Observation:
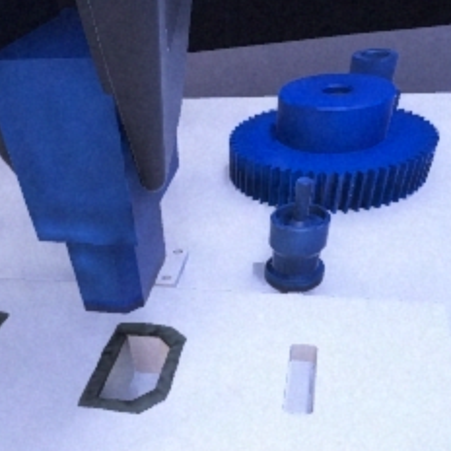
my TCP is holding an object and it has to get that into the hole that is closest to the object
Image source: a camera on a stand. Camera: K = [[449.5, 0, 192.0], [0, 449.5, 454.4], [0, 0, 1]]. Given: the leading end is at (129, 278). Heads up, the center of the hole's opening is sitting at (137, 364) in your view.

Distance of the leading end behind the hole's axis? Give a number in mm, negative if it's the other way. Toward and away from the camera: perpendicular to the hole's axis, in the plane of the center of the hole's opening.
-2.5
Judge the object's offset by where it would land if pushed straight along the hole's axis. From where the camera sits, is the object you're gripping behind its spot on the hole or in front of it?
In front
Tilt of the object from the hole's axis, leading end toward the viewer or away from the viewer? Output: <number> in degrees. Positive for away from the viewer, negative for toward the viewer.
+1
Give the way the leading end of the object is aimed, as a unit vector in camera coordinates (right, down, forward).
[0.06, 0.60, 0.80]
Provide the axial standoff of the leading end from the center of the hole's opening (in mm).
17.9
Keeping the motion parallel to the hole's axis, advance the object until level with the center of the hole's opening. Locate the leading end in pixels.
(148, 371)
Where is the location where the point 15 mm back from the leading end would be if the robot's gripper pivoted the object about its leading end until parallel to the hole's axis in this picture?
(107, 162)
